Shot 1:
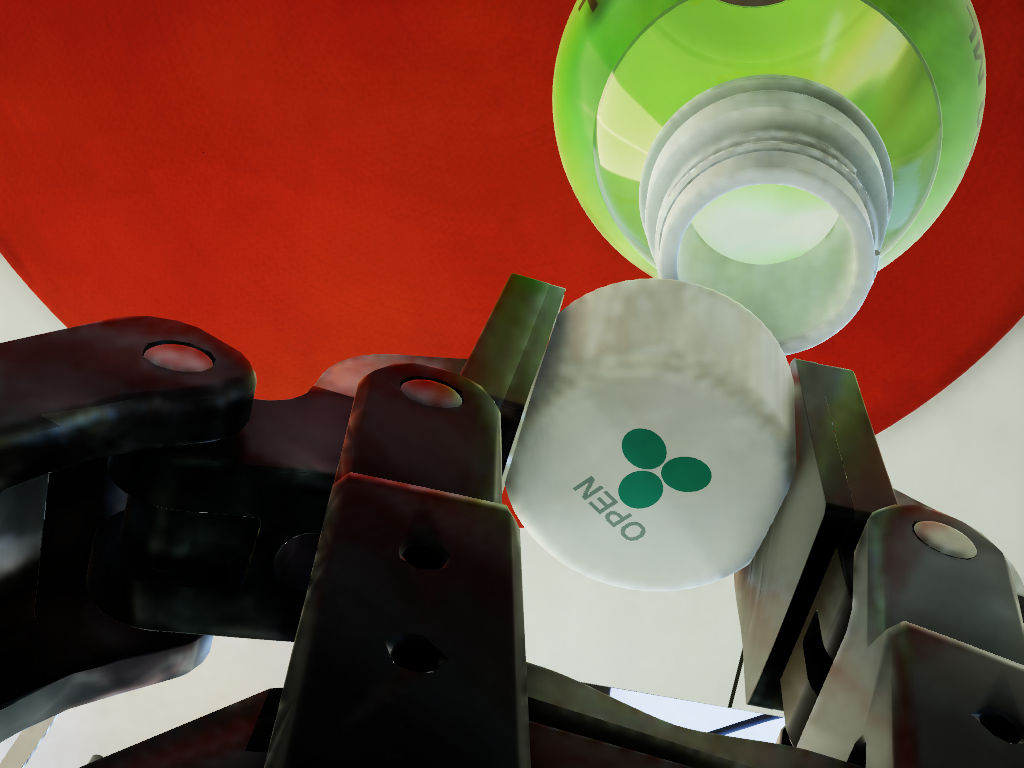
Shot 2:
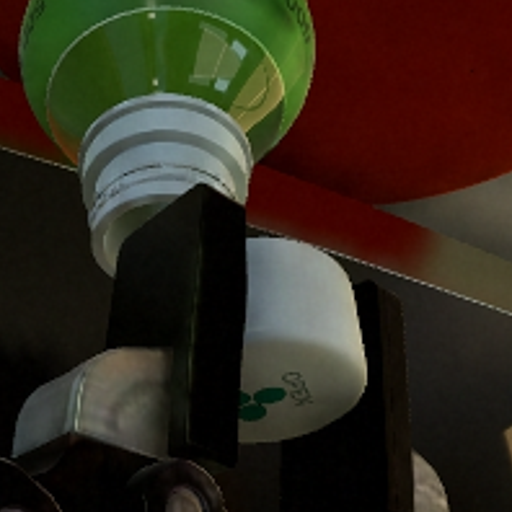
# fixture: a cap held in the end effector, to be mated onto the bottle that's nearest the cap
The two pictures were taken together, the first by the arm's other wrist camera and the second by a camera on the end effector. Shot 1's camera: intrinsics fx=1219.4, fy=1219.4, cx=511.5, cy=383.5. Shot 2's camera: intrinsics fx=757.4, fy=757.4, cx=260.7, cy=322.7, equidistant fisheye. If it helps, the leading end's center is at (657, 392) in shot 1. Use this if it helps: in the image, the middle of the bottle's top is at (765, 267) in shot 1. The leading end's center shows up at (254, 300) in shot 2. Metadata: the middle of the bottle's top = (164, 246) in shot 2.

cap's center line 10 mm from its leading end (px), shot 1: (651, 443)
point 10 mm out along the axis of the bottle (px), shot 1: (766, 307)
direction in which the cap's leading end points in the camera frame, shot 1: [0.17, -0.53, 0.83]
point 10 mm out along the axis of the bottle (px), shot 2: (164, 293)
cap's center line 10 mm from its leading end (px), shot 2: (259, 354)
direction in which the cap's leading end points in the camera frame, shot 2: [-0.09, -0.80, 0.59]
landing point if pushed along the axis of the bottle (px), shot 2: (247, 229)
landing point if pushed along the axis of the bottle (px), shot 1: (665, 328)
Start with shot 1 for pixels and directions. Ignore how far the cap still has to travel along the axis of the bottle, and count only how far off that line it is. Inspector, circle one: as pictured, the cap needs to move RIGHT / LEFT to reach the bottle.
Right
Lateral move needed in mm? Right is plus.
11.4 mm
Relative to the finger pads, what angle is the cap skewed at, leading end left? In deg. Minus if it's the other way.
0
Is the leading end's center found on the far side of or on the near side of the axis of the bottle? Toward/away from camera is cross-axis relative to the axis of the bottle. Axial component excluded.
far side
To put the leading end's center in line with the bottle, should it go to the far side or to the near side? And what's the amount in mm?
8.8 mm to the near side
